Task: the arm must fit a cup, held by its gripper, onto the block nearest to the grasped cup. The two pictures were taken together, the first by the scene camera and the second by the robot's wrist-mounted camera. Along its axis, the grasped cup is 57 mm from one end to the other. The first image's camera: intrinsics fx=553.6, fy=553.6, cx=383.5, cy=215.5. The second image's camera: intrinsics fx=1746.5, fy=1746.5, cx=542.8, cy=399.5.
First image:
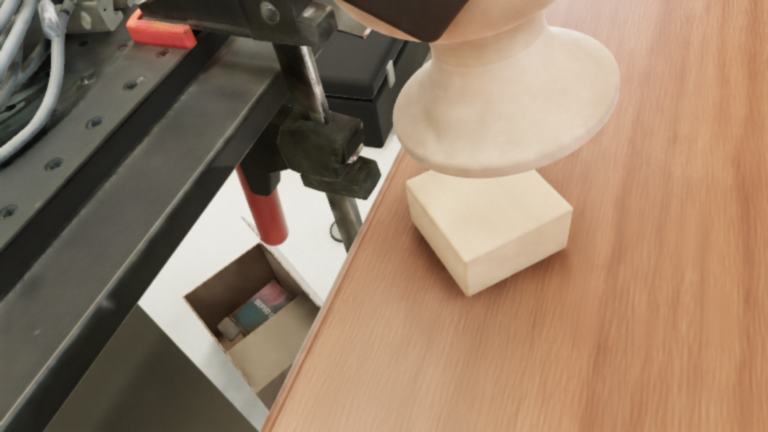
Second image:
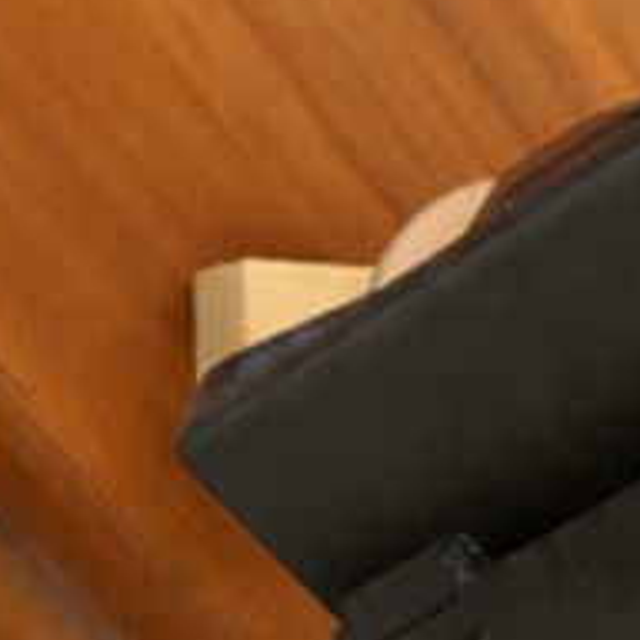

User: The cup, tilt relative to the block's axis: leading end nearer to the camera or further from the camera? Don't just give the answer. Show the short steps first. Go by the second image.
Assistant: If it were straight, the cup would be seen about 37° from end-on
It's seen about 29° from end-on
Its back end leans 37 - 29 = 8° nearer to the camera, so its leading end points further from the camera
So: further
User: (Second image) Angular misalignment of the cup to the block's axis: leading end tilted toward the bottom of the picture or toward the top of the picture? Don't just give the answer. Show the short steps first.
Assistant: Leading end at x=506, y=347
10 mm back along its center line: x=547, y=350
If it were straight, that would be at x=557, y=339
The difference has a component of 9.6 px toward the bottom of the picture
At about 8.42 px/mm, that's 9.6 / 8.42 = 1.1 mm
Its back end leans asin(1.1 / 10) = 6° that way, so its leading end points toward the top of the picture
So: up
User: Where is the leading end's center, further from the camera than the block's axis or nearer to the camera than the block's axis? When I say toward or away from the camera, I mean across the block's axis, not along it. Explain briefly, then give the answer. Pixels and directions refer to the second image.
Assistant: The second image: leading end at x=506, y=347, block at x=343, y=369
The first image: leading end at x=501, y=104, block at x=485, y=193
Let g be the gap along the axis, d the offset away from the second image's camera, and s the offset downward in the second image
s ≈ 0.4 mm
In the second image it looks 20.2 mm out along the axis: 0.53 g + 0.85 d = 20.2
In the first image it looks 16.8 mm out along the axis: 0.67 g - 0.56 d - 0.49 s = 16.8
Solving: g = 29.7 mm, d = 5.2 mm
So: further
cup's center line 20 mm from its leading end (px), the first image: x=480, y=8
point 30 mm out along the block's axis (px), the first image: x=484, y=90
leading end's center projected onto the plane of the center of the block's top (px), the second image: x=376, y=367
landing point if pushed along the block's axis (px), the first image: x=499, y=206
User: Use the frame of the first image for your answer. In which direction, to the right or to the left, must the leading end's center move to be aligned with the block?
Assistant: left
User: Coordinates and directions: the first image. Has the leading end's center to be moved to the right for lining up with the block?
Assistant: no
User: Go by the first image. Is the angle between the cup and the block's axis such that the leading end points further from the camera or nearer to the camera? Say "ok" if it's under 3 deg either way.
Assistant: ok
